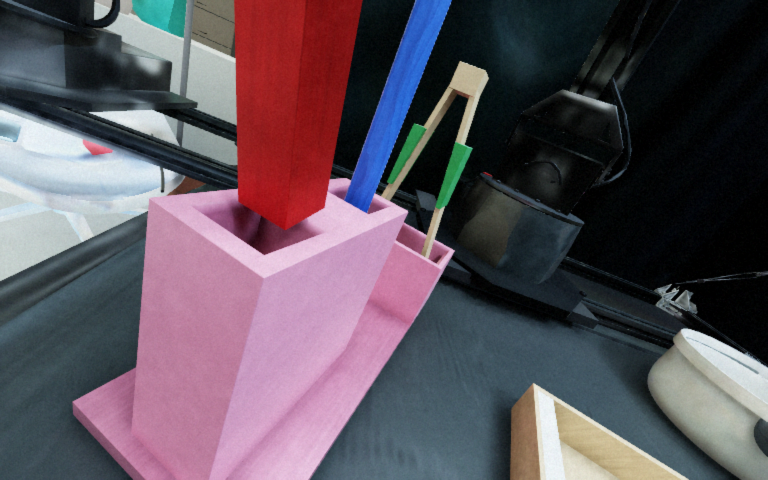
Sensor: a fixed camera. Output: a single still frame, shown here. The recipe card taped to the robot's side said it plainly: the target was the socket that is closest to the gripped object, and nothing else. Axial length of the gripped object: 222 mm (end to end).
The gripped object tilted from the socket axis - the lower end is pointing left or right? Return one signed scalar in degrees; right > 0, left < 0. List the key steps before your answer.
Lower end at [283, 205]
30 mm back along its center line: [294, 78]
If it were straight, that would be at [317, 82]
The difference has a component of 22.9 px left
At about 5.25 px/mm, that's 22.9 / 5.25 = 4.4 mm
Its top leans asin(4.4 / 30) = 8° that way, so its lower end points right
Answer: 8

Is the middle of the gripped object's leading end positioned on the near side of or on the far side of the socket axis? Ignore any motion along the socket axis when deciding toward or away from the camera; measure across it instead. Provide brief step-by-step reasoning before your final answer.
Lower end at [283, 205], socket at [264, 220]
Gap along the axis ≈ 4.6 mm
Pushed straight in, it lands at [279, 221]
Its miss has a component of 2.4 px to the far side
Scale that way ≈ 1.73 px/mm
Offset = 2.4 / 1.73 = 1.4 mm
Answer: far side

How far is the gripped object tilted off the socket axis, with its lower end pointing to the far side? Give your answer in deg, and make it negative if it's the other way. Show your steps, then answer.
If it were straight, the gripped object would be seen about 67° from end-on
It's seen about 56° from end-on
Its top leans 67 - 56 = 11° to the near side, so its lower end points to the far side
Answer: 11

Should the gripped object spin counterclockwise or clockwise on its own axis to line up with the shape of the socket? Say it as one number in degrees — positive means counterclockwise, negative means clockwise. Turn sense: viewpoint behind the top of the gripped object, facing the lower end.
-1

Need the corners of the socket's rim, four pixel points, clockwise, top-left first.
[193, 206], [265, 196], [323, 231], [264, 253]

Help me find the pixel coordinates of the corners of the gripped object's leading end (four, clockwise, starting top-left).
[237, 202], [282, 184], [325, 208], [284, 231]

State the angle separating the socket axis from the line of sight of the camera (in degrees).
63°

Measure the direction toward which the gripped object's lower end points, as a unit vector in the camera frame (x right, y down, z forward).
[-0.27, 0.76, 0.59]
